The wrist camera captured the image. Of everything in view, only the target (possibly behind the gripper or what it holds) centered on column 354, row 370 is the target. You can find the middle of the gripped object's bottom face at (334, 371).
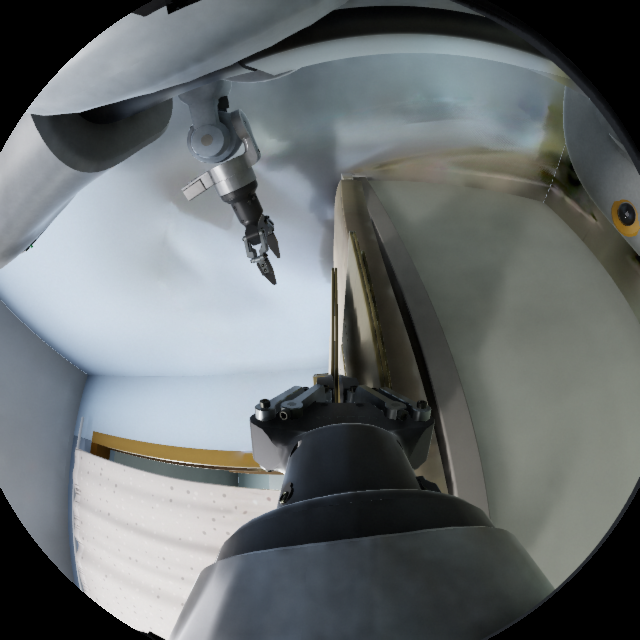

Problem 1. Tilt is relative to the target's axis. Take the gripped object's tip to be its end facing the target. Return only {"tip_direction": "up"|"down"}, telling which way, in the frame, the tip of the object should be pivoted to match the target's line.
{"tip_direction": "up"}

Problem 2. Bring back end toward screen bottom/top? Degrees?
Toward screen bottom, 7°
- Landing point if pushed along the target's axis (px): (353, 369)
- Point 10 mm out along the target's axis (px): (347, 371)
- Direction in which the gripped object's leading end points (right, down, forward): [1.00, 0.02, -0.03]
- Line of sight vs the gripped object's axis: 88°
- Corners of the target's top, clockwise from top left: (348, 230), (391, 459), (355, 451), (341, 339)

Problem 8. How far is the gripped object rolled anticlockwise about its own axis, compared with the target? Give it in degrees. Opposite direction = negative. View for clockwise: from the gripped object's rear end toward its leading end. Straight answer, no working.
3
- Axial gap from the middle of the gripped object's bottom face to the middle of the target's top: 25.0 mm
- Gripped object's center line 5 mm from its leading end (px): (330, 371)
